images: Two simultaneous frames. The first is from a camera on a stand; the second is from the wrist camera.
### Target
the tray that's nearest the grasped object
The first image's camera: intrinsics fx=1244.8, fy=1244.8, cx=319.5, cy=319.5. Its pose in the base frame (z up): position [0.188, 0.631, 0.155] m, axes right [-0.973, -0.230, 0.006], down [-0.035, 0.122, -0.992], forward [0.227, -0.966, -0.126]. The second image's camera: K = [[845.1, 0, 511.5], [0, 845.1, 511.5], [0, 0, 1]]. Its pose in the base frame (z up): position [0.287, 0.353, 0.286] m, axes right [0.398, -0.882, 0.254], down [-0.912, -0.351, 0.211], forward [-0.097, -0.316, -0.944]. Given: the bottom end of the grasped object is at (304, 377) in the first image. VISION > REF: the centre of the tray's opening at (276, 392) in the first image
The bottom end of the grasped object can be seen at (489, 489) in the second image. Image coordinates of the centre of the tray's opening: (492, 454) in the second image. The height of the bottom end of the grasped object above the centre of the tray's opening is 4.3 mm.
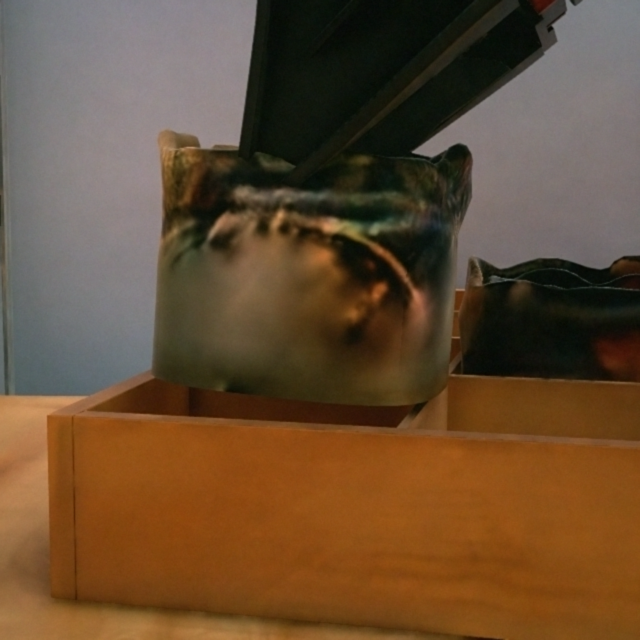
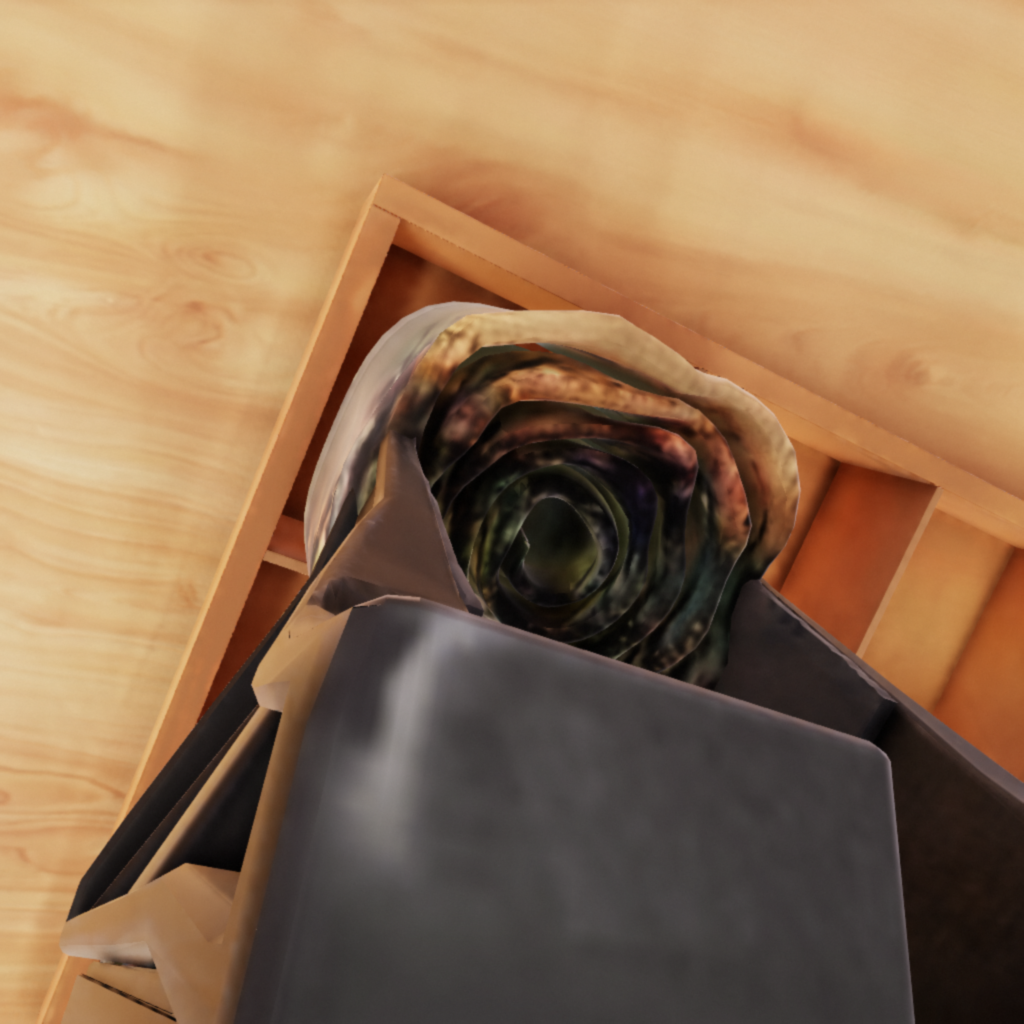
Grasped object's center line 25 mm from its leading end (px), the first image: (310, 289)
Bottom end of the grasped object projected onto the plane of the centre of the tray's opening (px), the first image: (304, 392)
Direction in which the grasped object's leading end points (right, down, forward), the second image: [-0.26, -0.27, 0.93]
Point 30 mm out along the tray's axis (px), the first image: (276, 286)
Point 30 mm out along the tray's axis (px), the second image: (525, 475)
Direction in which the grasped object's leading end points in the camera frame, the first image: [-0.07, 0.99, 0.11]
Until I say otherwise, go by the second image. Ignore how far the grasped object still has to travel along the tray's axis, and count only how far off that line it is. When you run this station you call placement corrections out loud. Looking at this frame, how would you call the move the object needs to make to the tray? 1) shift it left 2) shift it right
2
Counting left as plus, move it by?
-1.7 mm
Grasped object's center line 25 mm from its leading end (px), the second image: (517, 518)
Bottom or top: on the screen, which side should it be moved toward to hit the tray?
top
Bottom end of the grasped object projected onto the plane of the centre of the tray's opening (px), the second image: (485, 485)
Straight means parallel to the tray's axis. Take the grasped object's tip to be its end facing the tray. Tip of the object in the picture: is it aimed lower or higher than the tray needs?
higher
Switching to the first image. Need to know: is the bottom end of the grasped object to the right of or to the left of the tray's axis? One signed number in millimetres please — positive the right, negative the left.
7.8
